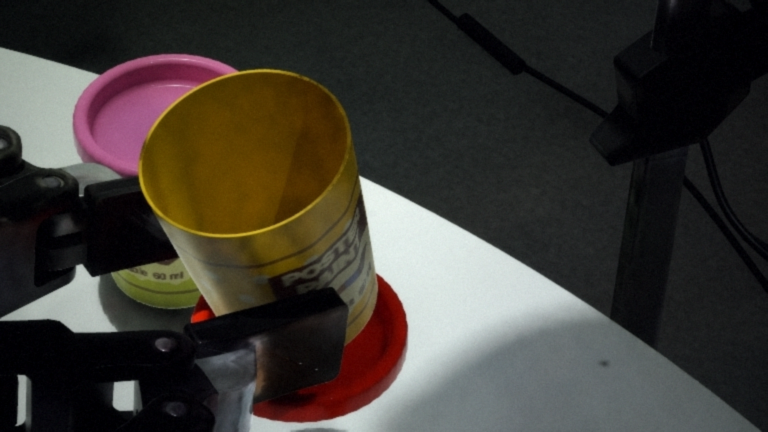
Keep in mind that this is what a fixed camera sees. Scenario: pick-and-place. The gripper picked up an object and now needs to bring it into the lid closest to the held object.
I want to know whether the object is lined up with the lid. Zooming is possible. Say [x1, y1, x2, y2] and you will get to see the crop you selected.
[50, 22, 460, 432]
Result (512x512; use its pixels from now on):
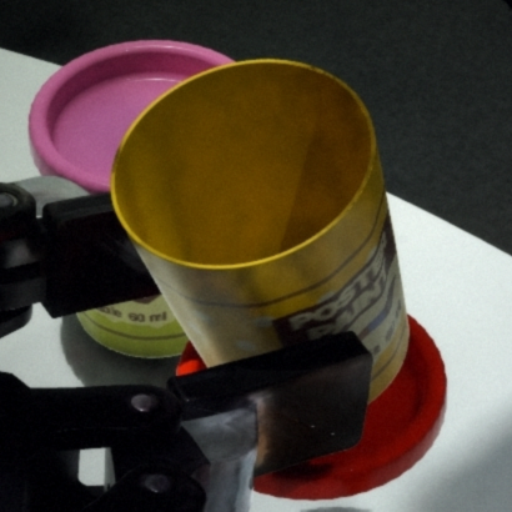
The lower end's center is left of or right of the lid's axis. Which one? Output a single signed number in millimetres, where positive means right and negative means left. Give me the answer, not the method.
0.3
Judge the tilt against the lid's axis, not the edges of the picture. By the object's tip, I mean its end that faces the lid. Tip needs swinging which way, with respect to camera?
Toward the camera.
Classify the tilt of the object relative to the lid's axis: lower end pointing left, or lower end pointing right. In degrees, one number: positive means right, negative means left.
12
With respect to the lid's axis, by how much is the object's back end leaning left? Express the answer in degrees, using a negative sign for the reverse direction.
12
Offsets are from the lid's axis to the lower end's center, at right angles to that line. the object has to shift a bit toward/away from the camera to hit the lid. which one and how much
toward, 0.7 mm
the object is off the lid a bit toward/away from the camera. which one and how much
away, 0.7 mm
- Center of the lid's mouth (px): (311, 375)
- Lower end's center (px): (312, 348)
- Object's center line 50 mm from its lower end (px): (249, 180)
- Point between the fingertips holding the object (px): (300, 295)
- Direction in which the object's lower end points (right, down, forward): [0.18, 0.61, 0.77]
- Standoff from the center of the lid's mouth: 6.6 mm
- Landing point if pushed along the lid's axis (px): (312, 373)
